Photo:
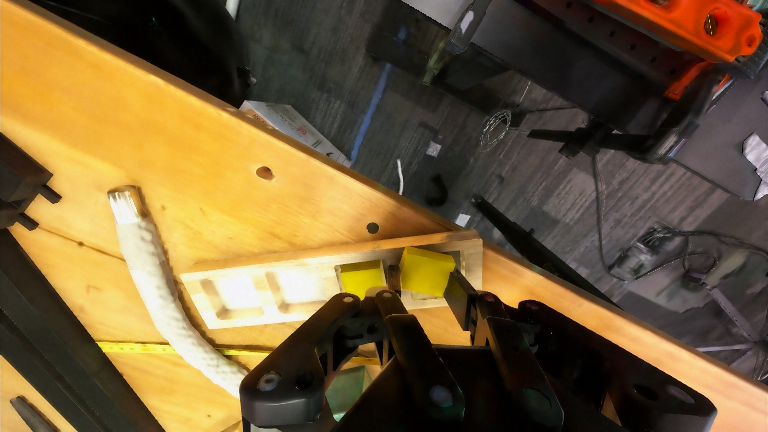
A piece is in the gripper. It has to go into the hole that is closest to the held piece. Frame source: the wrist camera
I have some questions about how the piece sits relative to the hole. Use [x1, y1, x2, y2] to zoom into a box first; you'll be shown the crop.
[350, 190, 500, 340]
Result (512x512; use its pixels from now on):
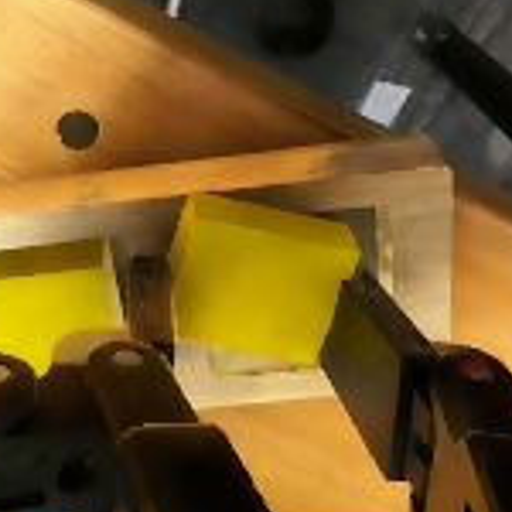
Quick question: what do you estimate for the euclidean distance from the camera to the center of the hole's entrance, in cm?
18.1 cm
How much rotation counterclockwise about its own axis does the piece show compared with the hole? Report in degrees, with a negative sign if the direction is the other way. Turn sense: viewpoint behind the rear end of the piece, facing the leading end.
-22.0
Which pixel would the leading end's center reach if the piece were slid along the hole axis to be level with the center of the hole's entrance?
[246, 253]
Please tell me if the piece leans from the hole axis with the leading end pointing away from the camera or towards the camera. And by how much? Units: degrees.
away, 1.1°
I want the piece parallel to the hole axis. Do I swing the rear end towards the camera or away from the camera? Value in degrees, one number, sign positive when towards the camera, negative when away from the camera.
-1.1
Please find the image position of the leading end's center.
[248, 263]
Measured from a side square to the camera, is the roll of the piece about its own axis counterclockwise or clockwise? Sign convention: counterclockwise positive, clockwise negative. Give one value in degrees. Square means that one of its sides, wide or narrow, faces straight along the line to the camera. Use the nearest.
-30.3
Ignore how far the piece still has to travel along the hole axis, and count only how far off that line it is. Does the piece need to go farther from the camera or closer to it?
Farther from the camera, by 12.4 mm.
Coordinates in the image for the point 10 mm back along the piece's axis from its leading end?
[256, 292]
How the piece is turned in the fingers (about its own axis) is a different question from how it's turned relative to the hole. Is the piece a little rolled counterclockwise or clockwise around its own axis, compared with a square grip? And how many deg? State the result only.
clockwise, 10.9°
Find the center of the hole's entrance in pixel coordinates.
[295, 295]
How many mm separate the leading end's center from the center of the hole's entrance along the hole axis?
3.6 mm
